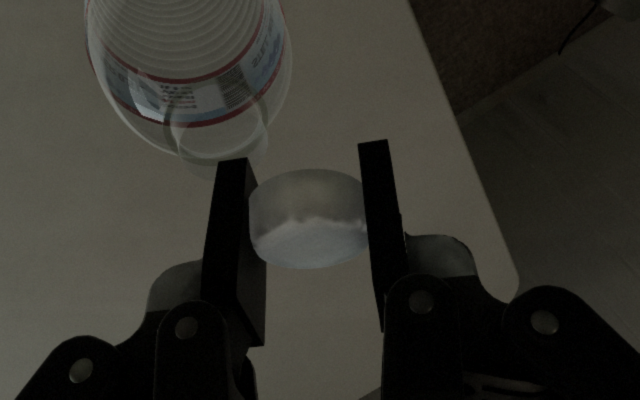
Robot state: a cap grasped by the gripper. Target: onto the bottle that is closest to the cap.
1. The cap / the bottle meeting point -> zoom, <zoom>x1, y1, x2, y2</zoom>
<zoom>80, 0, 440, 360</zoom>
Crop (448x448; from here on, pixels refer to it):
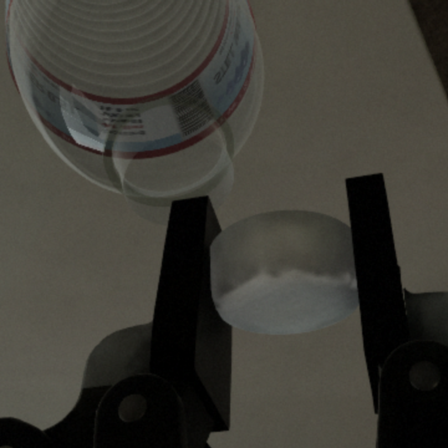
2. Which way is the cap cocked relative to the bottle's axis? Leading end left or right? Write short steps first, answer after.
Leading end at (284, 251)
10 mm back along its center line: (288, 298)
If it were straight, that would be at (301, 287)
The difference has a component of 16.0 px left
At about 5.57 px/mm, that's 16.0 / 5.57 = 2.9 mm
Its back end leans asin(2.9 / 10) = 17° that way, so its leading end points right
Final answer: right
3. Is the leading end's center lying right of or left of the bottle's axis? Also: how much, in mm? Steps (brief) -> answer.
Leading end at (284, 251), bottle at (180, 182)
Gap along the axis ≈ 21.2 mm
Pushed straight on, it lands at (254, 185)
Its miss has a component of 68.4 px right
Scale that way ≈ 4.86 px/mm
Offset = 68.4 / 4.86 = 14.1 mm
Final answer: 14.1 mm right
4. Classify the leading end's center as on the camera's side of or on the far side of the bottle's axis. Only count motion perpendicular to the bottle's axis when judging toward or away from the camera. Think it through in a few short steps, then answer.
Leading end at (284, 251), bottle at (180, 182)
Gap along the axis ≈ 21.2 mm
Pushed straight on, it lands at (254, 185)
Its miss has a component of 29.2 px away from the camera
Scale that way ≈ 3.84 px/mm
Offset = 29.2 / 3.84 = 7.6 mm
Final answer: far side
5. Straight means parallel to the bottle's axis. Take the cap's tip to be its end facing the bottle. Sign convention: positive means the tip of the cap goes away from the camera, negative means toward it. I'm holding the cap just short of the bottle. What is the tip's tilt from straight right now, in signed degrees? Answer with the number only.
-13
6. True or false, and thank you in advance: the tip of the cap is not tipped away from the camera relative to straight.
True
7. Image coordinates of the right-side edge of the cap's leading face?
(359, 241)
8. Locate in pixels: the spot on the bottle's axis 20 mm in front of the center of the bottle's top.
(200, 247)
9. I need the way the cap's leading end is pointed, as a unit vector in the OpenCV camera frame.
[-0.07, -0.86, 0.51]
